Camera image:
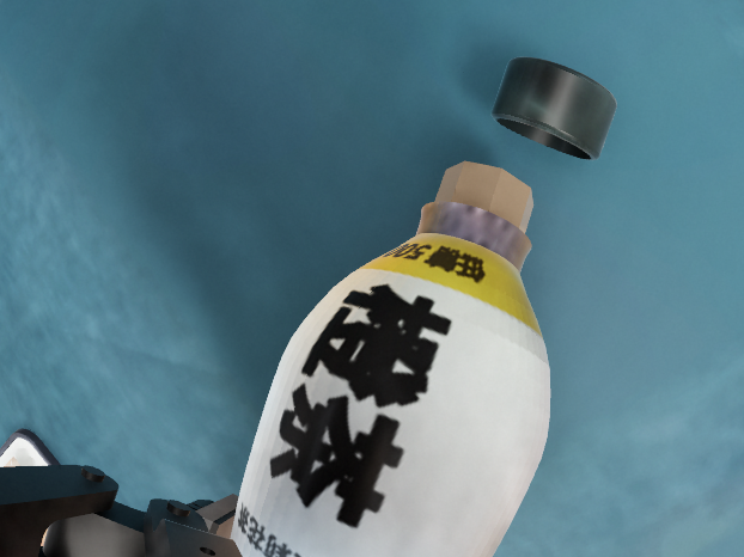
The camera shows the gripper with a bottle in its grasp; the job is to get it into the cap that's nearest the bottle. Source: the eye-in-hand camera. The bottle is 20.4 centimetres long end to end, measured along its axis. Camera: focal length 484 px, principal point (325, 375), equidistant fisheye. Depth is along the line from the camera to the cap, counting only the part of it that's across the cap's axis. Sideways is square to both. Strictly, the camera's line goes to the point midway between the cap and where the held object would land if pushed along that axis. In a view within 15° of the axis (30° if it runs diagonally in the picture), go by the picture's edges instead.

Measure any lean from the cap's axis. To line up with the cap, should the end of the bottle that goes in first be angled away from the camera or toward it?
toward
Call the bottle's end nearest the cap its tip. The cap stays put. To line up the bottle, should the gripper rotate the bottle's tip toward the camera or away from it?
Rotate the tip 25° toward the camera.
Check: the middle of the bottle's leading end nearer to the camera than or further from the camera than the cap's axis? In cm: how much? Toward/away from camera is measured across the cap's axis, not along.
Hard to tell from this view: somewhere between 0.60 cm nearer and 0.50 cm further. A closer look or another angle would help.
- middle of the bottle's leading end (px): (490, 186)
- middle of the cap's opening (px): (544, 138)
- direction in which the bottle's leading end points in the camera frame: [0.36, -0.93, -0.05]
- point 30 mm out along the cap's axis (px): (504, 243)
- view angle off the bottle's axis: 65°
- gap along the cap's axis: 1.74 cm
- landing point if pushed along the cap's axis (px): (512, 125)
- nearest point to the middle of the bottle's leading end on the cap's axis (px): (521, 199)
